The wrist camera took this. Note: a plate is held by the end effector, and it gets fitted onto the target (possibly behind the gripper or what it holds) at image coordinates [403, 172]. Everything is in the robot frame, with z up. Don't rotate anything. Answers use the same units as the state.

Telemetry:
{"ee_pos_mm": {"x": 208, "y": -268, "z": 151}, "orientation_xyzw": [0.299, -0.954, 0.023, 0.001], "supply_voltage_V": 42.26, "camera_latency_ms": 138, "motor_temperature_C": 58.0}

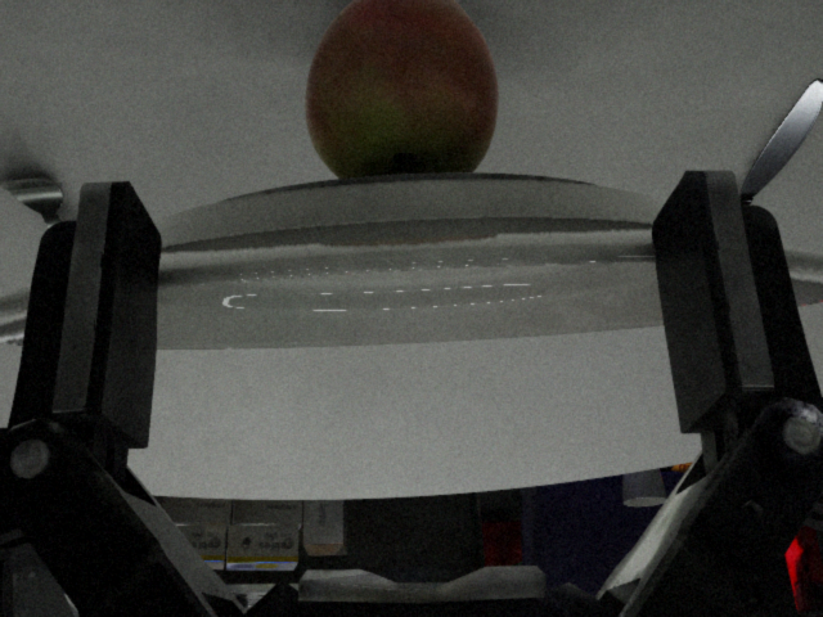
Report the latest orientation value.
[0.299, -0.954, 0.023, 0.001]

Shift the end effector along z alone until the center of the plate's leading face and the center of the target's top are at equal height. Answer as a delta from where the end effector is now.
{"x": 0, "y": 0, "z": -26}
